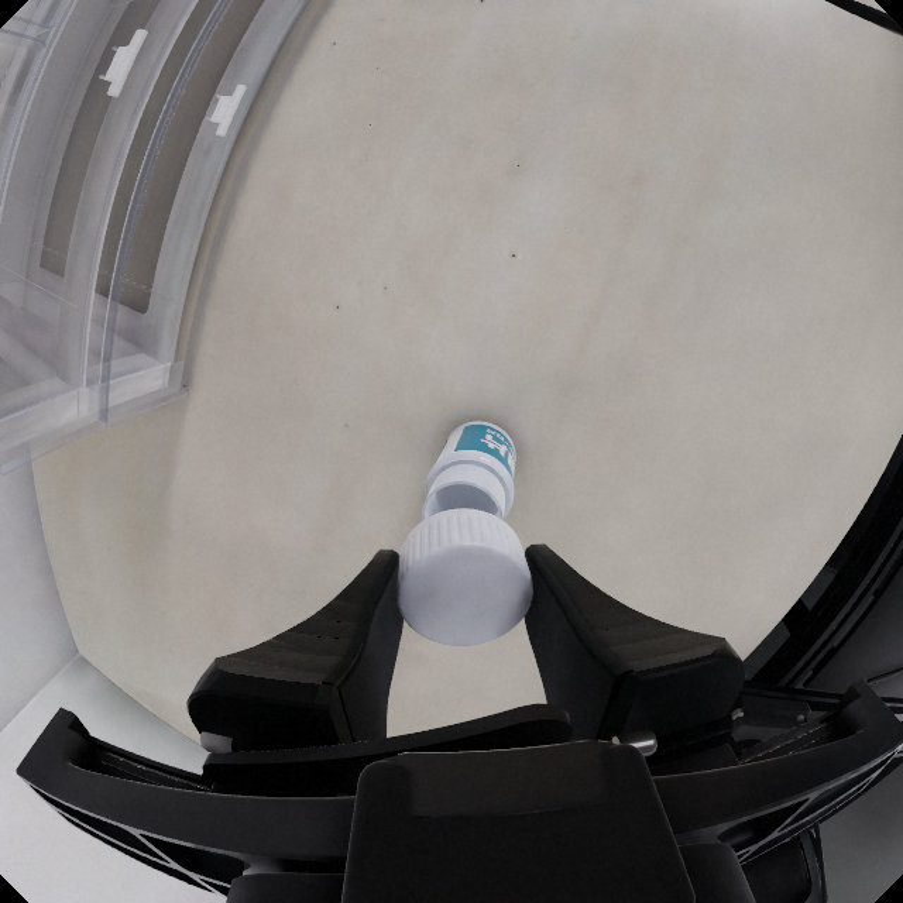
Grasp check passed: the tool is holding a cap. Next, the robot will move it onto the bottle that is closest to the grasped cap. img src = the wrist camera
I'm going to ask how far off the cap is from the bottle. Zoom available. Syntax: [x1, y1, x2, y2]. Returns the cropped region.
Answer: [270, 380, 530, 640]
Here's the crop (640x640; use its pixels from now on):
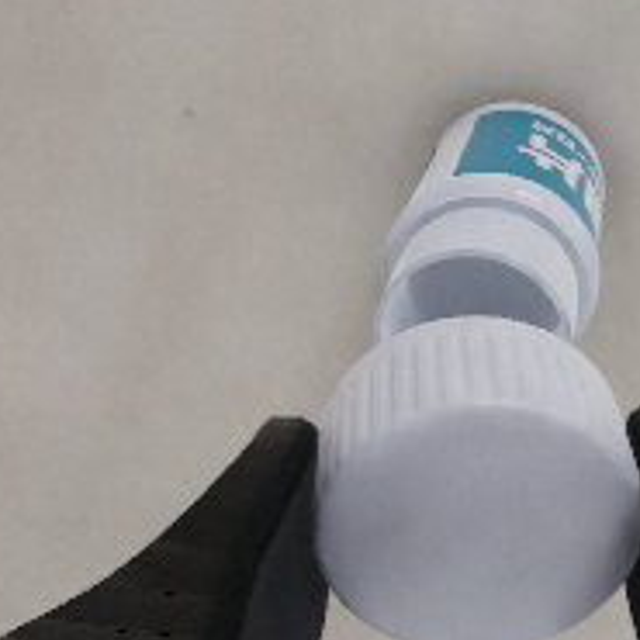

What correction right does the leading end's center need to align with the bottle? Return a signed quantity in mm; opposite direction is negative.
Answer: -3.3

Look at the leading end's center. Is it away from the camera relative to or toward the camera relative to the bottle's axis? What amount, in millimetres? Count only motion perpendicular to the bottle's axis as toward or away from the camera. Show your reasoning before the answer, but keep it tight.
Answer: Leading end at (470, 446), bottle at (472, 340)
Gap along the axis ≈ 37.4 mm
Pushed straight on, it lands at (504, 304)
Its miss has a component of 43.2 px toward the camera
Scale that way ≈ 5.77 px/mm
Offset = 43.2 / 5.77 = 7.5 mm
Answer: Toward, 7.5 mm

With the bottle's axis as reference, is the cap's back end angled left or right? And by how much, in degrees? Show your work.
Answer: Leading end at (470, 446)
10 mm back along its center line: (476, 497)
If it were straight, that would be at (458, 497)
The difference has a component of 17.7 px right
At about 9.06 px/mm, that's 17.7 / 9.06 = 2.0 mm
Its back end leans asin(2.0 / 10) = 12° that way, so its leading end points left
Answer: Right, 12 degrees

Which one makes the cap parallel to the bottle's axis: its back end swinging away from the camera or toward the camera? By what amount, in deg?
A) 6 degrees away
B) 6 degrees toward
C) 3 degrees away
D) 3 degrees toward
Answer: C
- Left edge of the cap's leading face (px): (320, 423)
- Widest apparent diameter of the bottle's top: 202 px
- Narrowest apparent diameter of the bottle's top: 173 px
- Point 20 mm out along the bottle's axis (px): (452, 411)
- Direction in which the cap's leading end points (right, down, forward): [-0.05, -0.34, 0.94]
